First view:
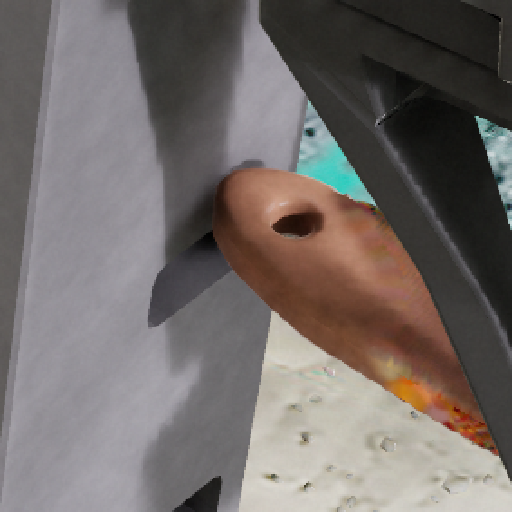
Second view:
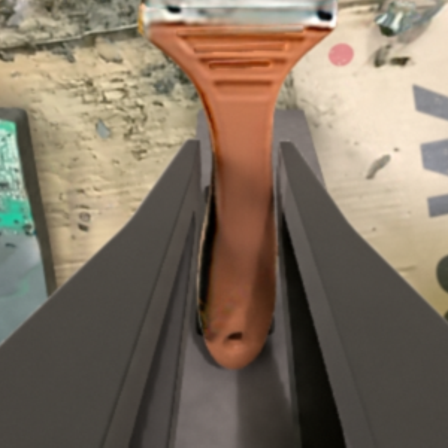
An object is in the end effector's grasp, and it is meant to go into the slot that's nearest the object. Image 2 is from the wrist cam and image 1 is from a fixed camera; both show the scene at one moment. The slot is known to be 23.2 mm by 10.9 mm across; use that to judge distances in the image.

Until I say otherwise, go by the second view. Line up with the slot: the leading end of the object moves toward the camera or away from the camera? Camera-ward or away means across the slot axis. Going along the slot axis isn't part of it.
away

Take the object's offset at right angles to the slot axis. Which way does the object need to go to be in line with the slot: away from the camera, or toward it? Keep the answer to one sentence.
It needs to go away from the camera.

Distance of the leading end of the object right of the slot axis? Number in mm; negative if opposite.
0.2

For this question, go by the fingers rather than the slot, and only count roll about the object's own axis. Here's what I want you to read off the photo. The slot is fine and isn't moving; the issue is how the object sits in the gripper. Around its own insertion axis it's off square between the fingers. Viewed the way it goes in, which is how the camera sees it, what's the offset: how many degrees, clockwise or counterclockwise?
6.9 degrees counterclockwise

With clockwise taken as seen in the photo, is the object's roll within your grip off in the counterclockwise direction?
Yes

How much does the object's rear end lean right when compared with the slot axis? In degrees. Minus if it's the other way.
-0.1

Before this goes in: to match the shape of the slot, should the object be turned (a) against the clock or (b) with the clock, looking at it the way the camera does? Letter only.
b

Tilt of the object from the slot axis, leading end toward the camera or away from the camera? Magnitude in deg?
toward, 1.1 degrees

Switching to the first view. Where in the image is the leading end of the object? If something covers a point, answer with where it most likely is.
(221, 191)

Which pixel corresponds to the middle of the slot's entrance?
(208, 260)

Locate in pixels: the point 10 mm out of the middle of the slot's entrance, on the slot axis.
(270, 299)

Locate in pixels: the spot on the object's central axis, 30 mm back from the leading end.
(411, 315)

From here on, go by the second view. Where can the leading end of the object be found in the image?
(235, 358)

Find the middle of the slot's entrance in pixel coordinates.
(235, 317)

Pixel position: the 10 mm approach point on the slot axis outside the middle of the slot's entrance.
(235, 293)

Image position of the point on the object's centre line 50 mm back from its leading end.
(237, 210)

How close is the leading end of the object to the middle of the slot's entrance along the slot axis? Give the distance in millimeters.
0.2 mm

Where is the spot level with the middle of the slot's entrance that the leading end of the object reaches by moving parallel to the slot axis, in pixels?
(235, 359)

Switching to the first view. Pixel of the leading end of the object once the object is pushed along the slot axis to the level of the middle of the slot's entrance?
(220, 190)
